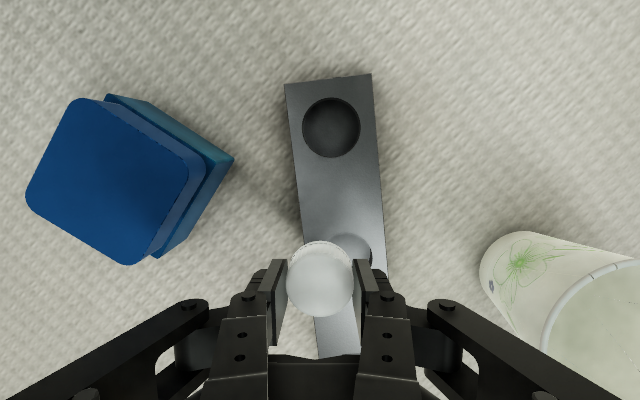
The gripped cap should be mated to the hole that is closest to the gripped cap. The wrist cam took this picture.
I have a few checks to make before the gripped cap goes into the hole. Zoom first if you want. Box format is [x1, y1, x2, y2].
[240, 130, 440, 330]
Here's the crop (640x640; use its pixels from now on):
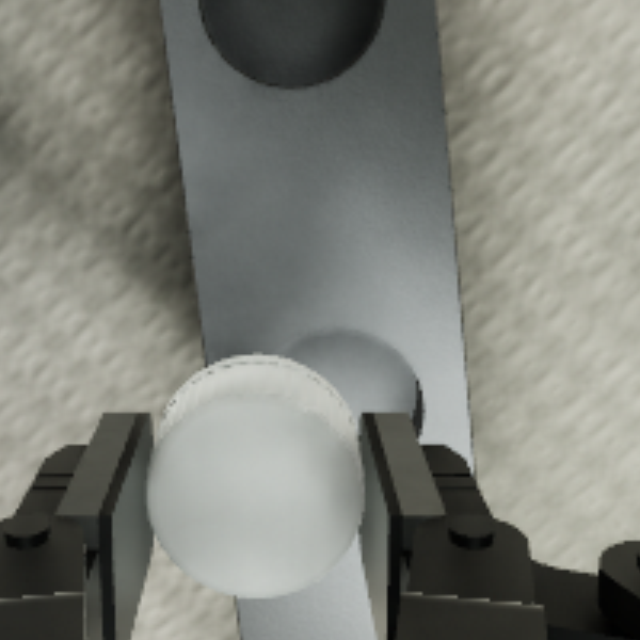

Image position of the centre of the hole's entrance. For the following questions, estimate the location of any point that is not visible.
(336, 412)

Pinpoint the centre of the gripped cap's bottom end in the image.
(257, 452)

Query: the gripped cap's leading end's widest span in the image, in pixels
203 px

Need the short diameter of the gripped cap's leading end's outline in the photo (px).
192 px

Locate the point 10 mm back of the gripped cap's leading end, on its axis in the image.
(256, 477)

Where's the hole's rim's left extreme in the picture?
(248, 417)

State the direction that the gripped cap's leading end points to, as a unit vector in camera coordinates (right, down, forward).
[0.02, -0.16, 0.99]

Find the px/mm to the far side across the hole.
5.1

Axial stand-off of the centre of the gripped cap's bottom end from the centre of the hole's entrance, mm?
31.1 mm

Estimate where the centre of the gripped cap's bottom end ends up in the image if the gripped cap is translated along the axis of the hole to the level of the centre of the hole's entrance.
(260, 387)

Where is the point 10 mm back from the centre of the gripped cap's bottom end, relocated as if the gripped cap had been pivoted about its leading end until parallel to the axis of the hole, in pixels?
(256, 478)

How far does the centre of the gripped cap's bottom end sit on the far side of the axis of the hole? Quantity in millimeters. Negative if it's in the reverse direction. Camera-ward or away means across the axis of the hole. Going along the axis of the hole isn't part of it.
-5.8

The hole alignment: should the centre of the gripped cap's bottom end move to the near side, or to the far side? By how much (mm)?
far side, 5.8 mm

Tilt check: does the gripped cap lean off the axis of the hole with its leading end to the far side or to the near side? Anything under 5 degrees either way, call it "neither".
neither
